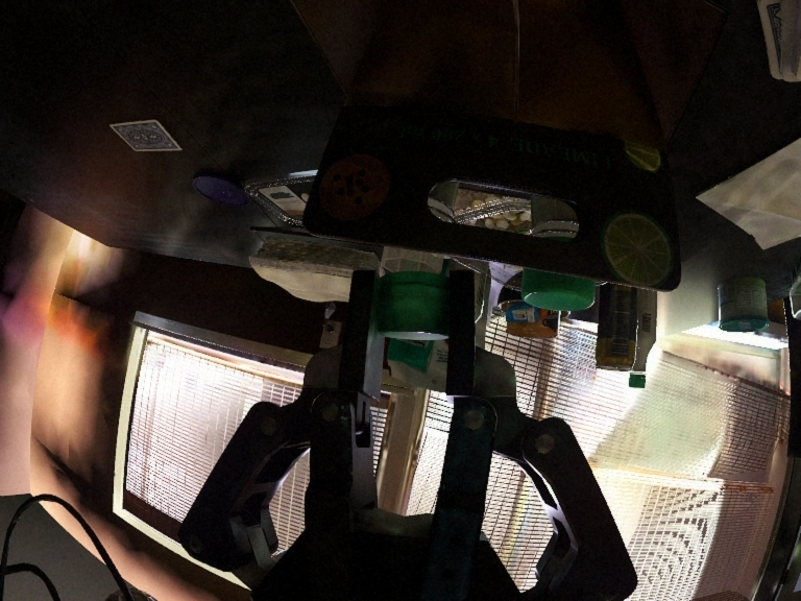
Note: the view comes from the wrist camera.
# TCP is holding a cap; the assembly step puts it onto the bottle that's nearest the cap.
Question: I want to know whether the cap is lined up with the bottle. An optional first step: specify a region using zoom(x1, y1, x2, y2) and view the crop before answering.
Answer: zoom(340, 250, 480, 390)
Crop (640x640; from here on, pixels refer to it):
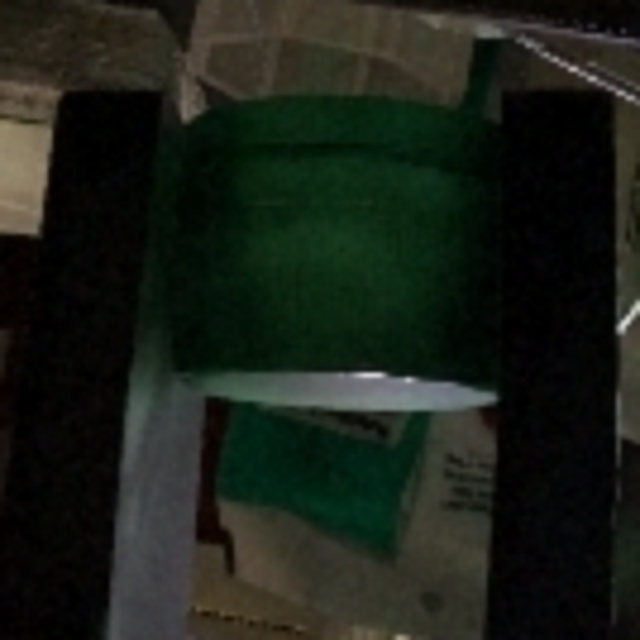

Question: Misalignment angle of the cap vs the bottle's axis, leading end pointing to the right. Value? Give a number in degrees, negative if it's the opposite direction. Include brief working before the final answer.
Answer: Leading end at (352, 142)
10 mm back along its center line: (346, 278)
If it were straight, that would be at (327, 276)
The difference has a component of 19.1 px to the right
At about 14.08 px/mm, that's 19.1 / 14.08 = 1.4 mm
Its rear end leans asin(1.4 / 10) = 8° that way, so its leading end points to the left
Answer: -8

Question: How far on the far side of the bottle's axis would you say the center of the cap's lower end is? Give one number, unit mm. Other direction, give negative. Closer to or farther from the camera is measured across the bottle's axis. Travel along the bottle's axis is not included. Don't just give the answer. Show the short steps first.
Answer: Leading end at (352, 142), bottle at (321, 83)
Gap along the axis ≈ 3.5 mm
Pushed straight on, it lands at (361, 97)
Its miss has a component of 6.5 px further from the camera
Scale that way ≈ 4.13 px/mm
Offset = 6.5 / 4.13 = 1.6 mm
Answer: +1.6

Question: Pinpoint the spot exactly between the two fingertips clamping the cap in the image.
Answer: (348, 146)

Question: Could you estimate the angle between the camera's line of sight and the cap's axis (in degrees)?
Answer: 75 degrees

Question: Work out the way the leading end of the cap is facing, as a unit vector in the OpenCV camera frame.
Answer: [0.05, -0.98, 0.21]

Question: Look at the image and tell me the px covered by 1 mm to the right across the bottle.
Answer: 13.9

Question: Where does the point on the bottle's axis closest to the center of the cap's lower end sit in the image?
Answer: (312, 129)

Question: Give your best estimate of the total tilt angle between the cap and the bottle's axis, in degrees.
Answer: 8 degrees
